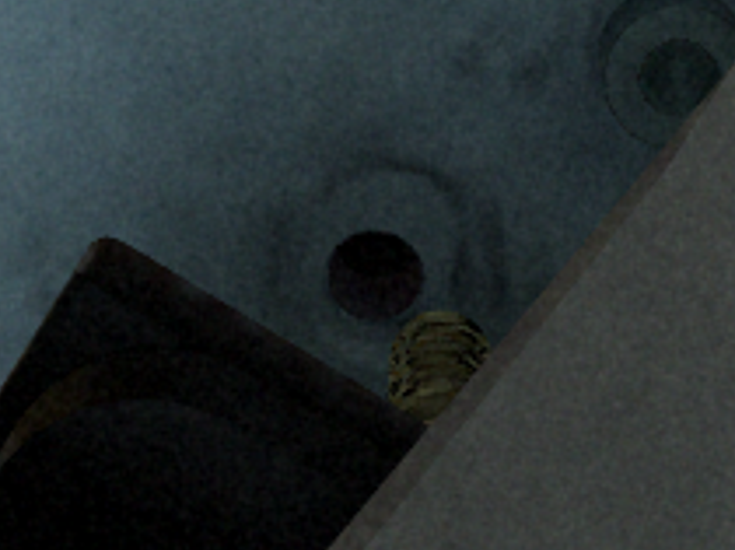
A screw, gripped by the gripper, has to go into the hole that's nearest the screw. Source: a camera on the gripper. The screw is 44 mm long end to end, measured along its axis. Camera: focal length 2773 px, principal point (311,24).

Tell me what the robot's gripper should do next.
Move the screw 6 mm to the left and 4 mm away from the viewer. Then slide it straight in.
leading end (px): (445,350)
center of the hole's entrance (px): (374,278)
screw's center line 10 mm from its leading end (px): (443,397)
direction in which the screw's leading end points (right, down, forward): [0.06, -0.23, 0.97]
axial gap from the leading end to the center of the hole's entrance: 29 mm
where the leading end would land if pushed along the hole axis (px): (446,233)
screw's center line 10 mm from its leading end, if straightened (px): (444,398)
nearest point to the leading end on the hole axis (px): (363,401)
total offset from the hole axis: 7 mm
